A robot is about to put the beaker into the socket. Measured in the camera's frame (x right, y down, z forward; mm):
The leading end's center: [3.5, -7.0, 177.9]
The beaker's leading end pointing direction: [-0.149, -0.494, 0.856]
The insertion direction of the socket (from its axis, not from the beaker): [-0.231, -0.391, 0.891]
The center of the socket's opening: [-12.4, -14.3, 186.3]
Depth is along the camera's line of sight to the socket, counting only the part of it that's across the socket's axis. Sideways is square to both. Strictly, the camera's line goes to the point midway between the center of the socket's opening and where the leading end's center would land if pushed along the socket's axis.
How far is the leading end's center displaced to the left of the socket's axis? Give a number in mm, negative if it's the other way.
-10
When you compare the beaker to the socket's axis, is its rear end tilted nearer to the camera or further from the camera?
further
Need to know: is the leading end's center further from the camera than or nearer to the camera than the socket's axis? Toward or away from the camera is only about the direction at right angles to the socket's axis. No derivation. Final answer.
further
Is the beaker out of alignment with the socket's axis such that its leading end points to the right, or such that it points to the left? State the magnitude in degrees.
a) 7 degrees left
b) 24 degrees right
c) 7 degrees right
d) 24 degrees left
c
